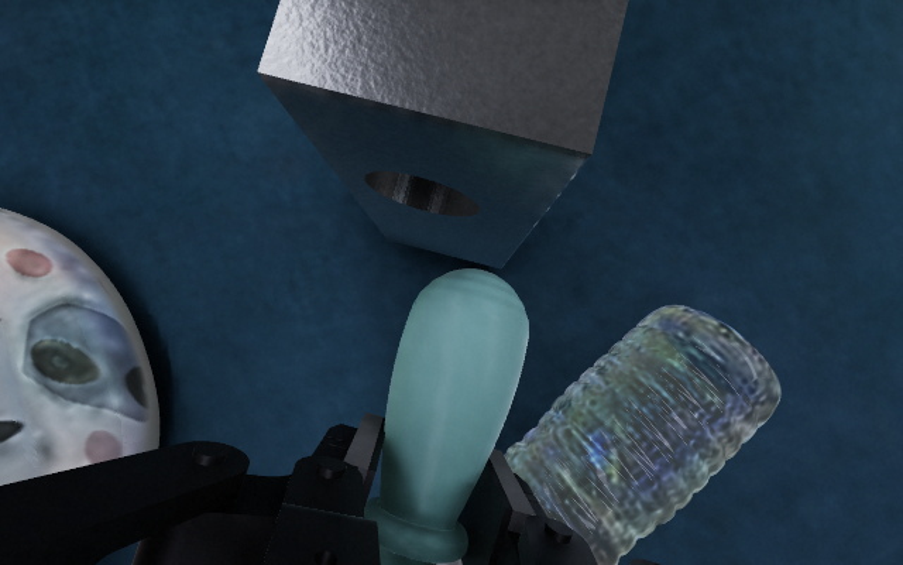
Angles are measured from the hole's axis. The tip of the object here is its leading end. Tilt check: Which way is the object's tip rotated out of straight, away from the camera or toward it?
The tip is rotated 8° away from the camera.
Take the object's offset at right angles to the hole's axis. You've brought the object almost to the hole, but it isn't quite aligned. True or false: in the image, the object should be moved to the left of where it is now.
True
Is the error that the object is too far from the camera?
No
